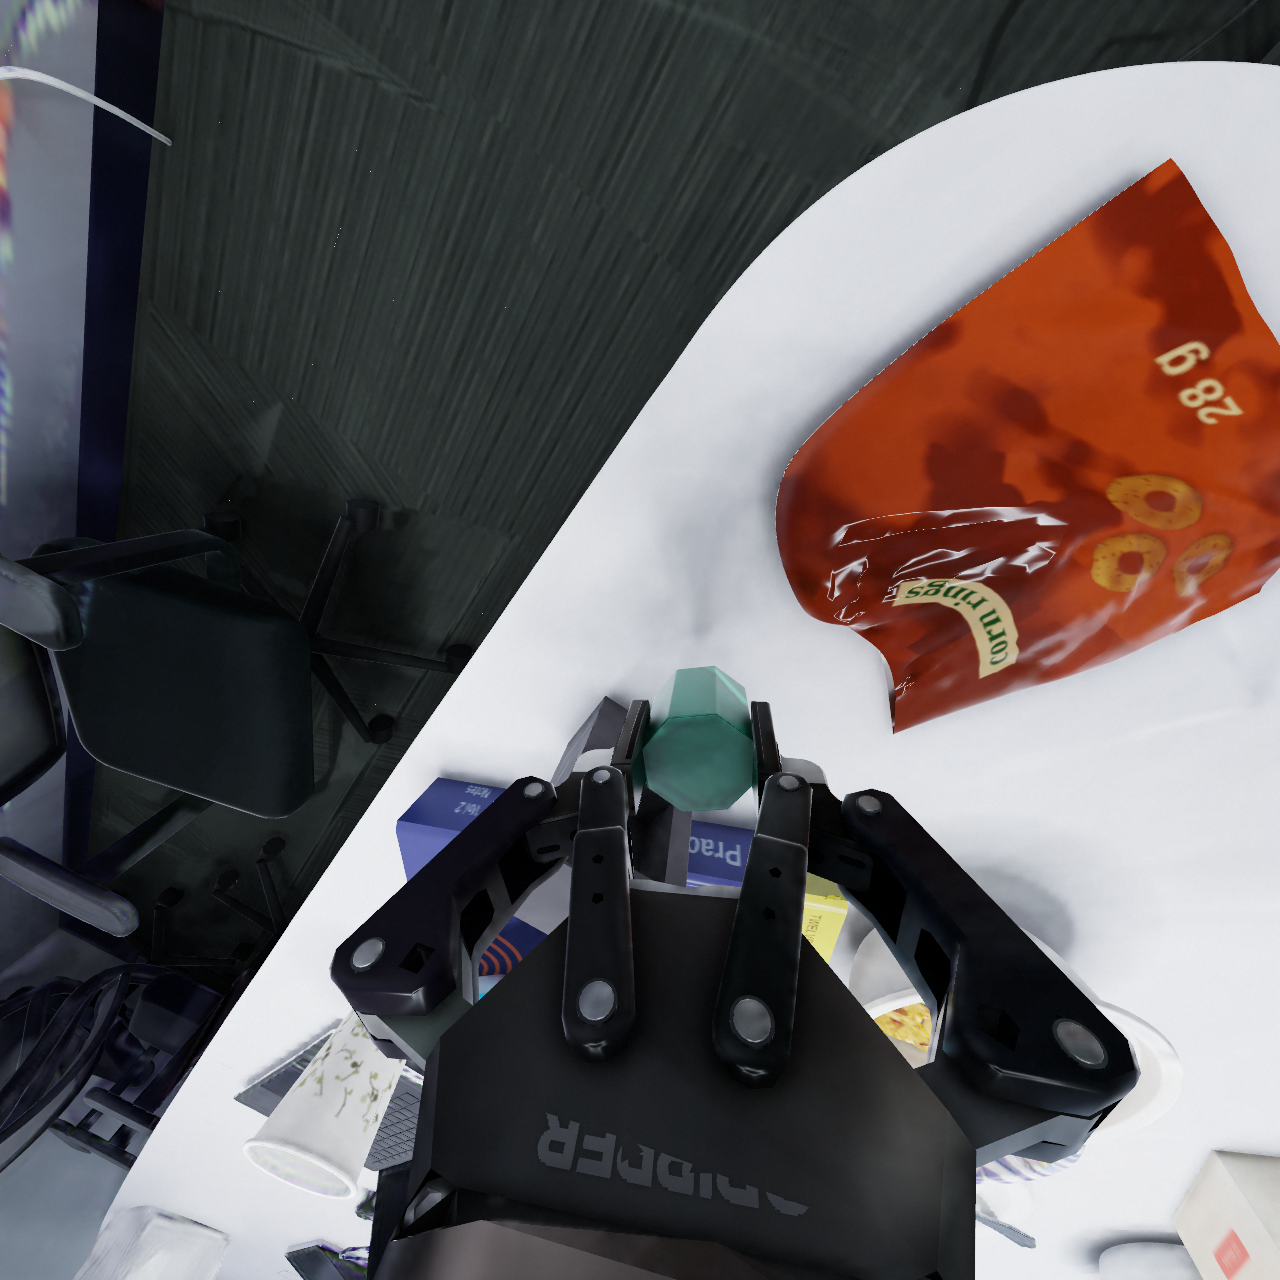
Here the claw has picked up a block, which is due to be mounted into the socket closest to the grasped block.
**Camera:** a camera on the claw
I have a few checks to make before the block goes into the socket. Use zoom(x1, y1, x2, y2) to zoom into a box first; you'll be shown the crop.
zoom(500, 750, 780, 1030)
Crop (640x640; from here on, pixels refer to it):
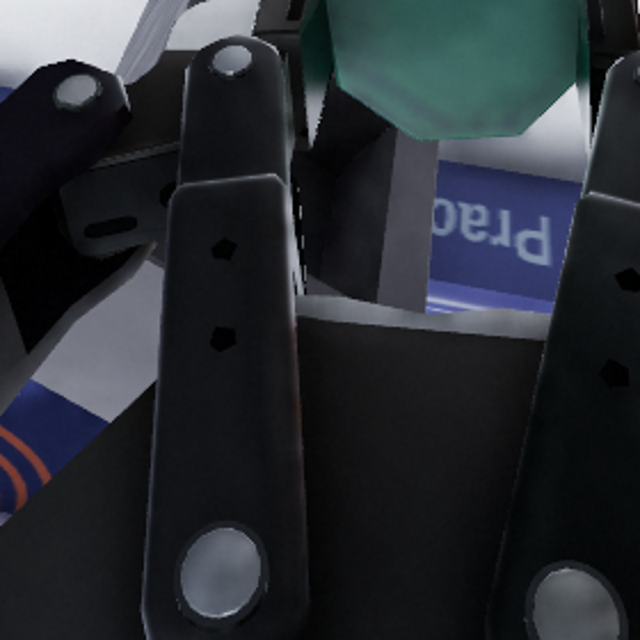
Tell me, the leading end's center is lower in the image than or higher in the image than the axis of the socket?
higher
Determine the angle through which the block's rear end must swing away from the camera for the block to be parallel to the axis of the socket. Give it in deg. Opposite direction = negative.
-5
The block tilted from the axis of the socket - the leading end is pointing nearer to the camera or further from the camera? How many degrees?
5 deg nearer
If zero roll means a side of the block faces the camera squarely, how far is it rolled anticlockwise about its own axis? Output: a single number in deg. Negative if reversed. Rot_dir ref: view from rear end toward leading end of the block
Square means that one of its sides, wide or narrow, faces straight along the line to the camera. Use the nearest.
20
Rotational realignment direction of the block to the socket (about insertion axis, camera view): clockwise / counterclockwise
counterclockwise
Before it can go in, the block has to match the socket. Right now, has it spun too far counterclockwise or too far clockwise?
clockwise
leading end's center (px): (388, 36)
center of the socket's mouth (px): (299, 152)
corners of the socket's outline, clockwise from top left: (235, 15), (399, 118), (375, 314), (173, 193)
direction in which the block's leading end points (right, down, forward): [-0.57, 0.73, 0.36]
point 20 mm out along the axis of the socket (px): (361, 91)
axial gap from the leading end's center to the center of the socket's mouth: 32.2 mm
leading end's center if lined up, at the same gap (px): (402, 50)
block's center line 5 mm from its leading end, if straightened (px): (406, 19)
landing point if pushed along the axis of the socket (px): (287, 138)
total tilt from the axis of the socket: 6 deg
